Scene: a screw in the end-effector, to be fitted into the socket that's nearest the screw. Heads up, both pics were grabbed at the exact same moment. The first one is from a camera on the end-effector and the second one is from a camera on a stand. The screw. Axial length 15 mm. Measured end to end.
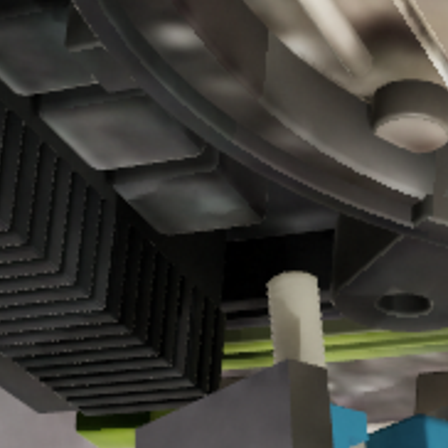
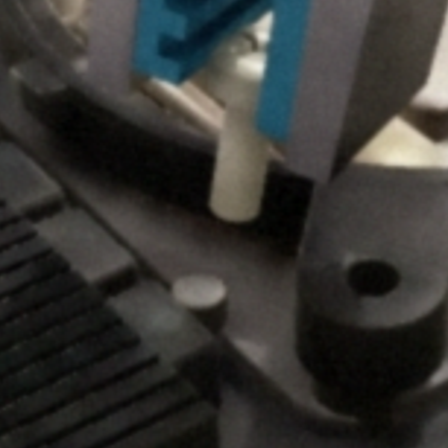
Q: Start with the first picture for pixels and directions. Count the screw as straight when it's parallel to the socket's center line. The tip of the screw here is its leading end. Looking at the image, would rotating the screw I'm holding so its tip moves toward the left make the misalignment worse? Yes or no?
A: Yes
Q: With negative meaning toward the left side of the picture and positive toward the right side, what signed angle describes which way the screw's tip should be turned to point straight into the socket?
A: +9°
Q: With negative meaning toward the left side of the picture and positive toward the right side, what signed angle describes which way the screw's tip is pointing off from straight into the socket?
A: -9°
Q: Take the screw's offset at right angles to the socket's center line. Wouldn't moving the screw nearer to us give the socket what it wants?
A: No
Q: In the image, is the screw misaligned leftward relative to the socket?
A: Yes
